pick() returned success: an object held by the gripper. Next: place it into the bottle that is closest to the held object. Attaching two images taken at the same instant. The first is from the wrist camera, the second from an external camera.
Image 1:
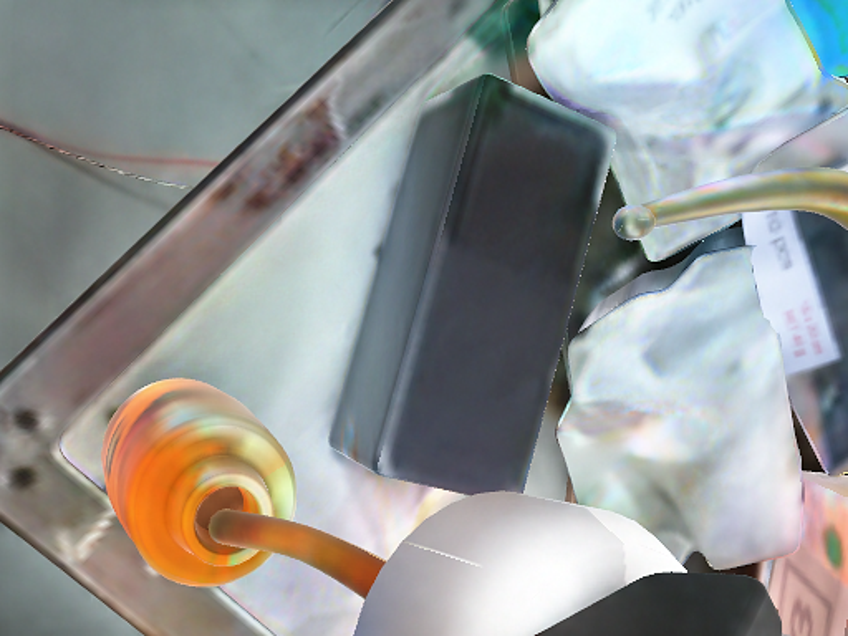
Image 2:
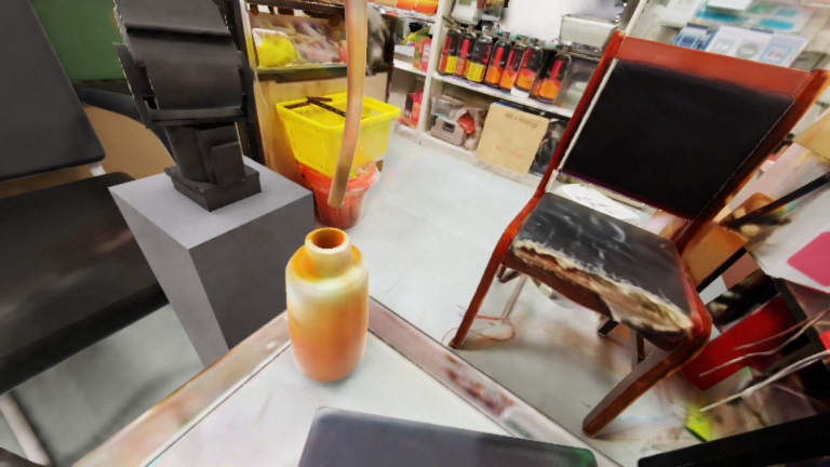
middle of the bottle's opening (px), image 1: [229, 520]
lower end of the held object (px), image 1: [223, 525]
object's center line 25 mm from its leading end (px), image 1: [272, 546]
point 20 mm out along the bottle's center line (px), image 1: [246, 543]
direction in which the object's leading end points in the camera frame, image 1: [-0.54, 0.06, 0.84]
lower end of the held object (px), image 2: [335, 204]
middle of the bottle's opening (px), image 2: [328, 239]
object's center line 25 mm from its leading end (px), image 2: [340, 158]
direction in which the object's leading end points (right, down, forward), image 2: [-0.27, 0.65, 0.71]
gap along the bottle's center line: 18 mm
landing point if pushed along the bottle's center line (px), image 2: [335, 233]
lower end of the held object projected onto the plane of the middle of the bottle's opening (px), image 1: [210, 506]
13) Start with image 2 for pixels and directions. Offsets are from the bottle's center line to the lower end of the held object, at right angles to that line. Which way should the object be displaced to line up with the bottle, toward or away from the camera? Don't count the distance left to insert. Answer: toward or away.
toward
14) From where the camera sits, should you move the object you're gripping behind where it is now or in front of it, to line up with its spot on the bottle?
In front
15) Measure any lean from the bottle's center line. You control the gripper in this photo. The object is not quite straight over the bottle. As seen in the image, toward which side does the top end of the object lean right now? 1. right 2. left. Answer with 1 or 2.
1
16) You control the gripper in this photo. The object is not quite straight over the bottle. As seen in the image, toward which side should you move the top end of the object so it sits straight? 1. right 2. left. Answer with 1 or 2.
2
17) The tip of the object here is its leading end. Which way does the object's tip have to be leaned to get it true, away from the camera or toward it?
Toward
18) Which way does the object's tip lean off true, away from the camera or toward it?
Away
